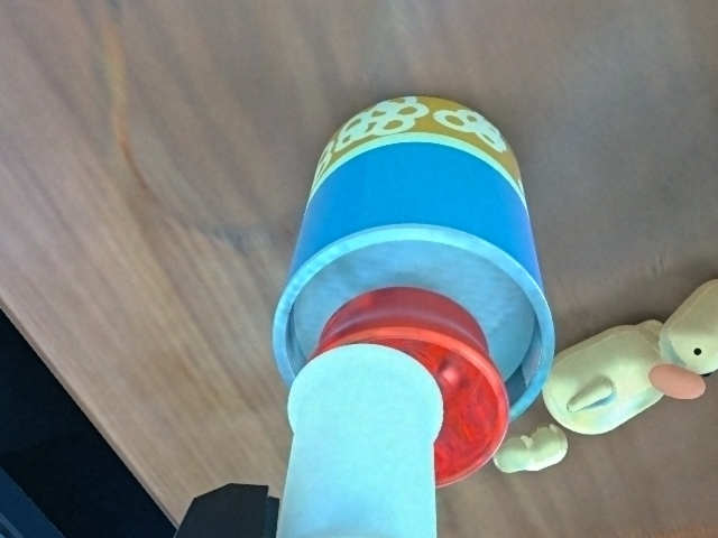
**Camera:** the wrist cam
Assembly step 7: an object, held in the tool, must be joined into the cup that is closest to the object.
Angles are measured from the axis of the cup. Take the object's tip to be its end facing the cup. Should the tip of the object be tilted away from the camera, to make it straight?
No

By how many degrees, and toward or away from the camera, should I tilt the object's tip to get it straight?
4 degrees, toward the camera.

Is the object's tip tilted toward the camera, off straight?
No.

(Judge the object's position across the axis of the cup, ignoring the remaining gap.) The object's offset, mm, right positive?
-7.1 mm

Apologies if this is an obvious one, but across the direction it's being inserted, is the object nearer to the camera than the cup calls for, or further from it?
nearer
